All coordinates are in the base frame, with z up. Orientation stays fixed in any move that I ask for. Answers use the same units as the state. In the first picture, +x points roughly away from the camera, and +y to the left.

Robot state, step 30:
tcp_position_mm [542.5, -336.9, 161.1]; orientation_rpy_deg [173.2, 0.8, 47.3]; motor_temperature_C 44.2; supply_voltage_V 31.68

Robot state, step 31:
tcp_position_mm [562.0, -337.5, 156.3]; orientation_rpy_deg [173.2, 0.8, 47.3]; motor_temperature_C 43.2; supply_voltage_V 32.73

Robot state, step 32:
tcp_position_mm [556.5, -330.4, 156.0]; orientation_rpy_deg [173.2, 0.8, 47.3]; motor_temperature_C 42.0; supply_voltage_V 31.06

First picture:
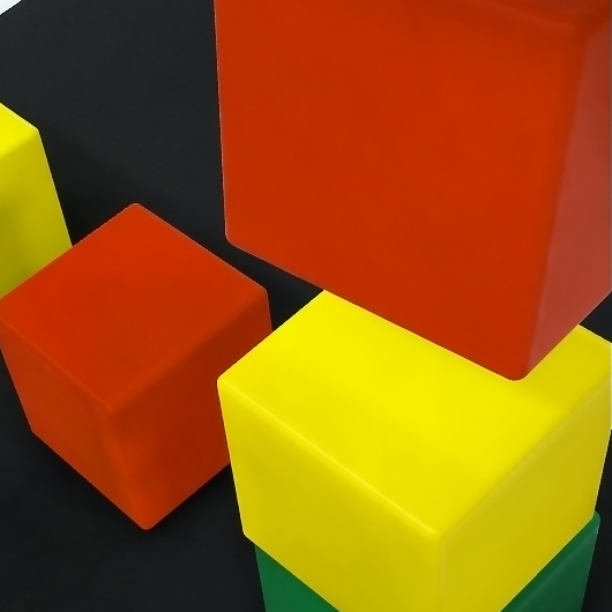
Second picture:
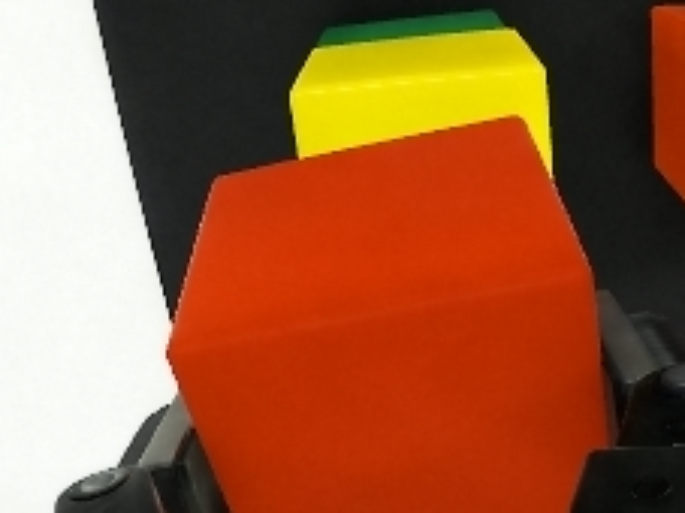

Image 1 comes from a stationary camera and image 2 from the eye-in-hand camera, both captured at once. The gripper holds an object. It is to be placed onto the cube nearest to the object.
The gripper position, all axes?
[556.5, -330.4, 156.0]
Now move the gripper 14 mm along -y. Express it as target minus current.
[0.0, -14.0, 0.0]
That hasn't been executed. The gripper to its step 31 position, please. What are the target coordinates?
[562.0, -337.5, 156.3]
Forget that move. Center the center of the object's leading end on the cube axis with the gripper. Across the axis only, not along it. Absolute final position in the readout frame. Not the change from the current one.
[560.1, -324.7, 156.0]
